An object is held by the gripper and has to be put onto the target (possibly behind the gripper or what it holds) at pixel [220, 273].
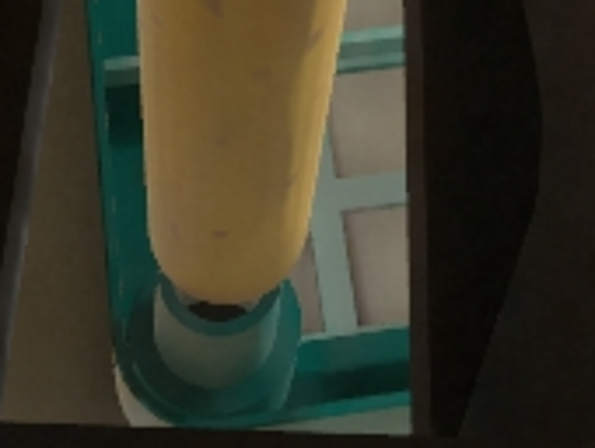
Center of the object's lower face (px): (228, 223)
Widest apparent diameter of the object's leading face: 160 px
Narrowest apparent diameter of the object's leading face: 156 px
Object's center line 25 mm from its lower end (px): (232, 157)
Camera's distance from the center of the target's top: 26.0 cm
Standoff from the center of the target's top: 4.9 mm
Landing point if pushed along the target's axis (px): (227, 236)
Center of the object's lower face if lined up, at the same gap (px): (221, 260)
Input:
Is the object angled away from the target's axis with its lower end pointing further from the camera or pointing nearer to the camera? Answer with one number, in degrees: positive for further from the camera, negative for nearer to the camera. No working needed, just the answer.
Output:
1.9
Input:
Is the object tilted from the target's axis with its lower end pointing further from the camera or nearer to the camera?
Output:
Further
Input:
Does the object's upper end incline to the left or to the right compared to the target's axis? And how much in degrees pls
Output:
Left, 0.7°
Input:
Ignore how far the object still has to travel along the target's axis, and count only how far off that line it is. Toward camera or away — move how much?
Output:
4.7 mm toward the camera.
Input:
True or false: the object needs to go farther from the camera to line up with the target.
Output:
False
